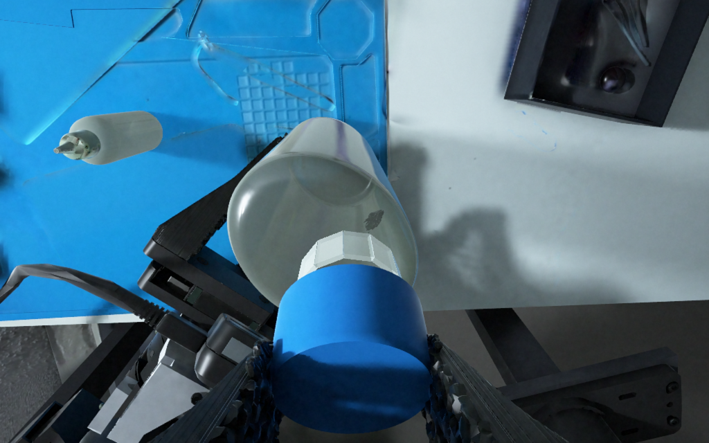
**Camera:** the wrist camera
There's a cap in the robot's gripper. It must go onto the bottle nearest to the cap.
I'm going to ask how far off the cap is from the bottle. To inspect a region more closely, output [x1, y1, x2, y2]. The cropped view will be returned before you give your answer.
[180, 160, 430, 410]
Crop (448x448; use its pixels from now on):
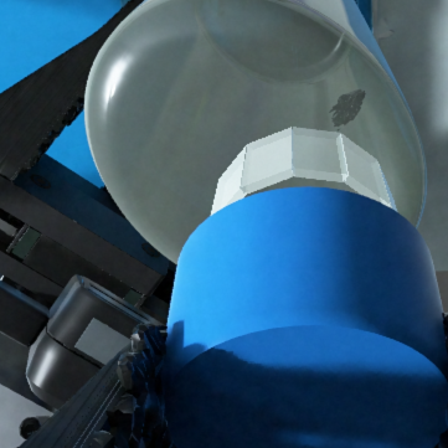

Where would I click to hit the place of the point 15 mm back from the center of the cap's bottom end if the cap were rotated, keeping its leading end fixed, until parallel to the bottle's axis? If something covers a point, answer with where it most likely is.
[308, 347]

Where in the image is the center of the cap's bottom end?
[305, 283]

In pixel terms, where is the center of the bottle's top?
[305, 263]

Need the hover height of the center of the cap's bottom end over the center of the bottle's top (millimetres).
6.2

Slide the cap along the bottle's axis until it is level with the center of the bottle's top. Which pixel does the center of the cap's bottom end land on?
[304, 261]

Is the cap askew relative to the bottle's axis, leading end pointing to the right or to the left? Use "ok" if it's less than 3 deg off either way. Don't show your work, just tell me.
ok

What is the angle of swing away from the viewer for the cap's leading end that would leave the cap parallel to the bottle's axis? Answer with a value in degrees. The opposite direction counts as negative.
16.6

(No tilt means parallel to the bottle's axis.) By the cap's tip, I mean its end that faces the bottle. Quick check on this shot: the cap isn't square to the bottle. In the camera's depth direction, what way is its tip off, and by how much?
Toward the camera, 16.6°

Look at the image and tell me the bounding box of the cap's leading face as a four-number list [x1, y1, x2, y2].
[176, 187, 433, 360]
